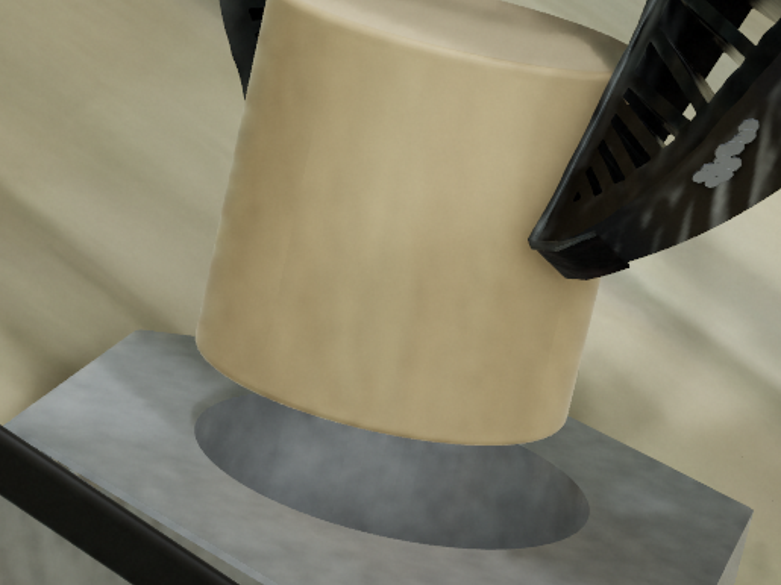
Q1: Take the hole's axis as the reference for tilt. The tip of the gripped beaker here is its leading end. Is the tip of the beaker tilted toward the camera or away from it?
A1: toward
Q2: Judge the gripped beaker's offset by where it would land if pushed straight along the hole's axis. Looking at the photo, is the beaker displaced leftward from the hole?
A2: Yes
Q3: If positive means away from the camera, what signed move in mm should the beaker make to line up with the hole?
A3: -3.7 mm
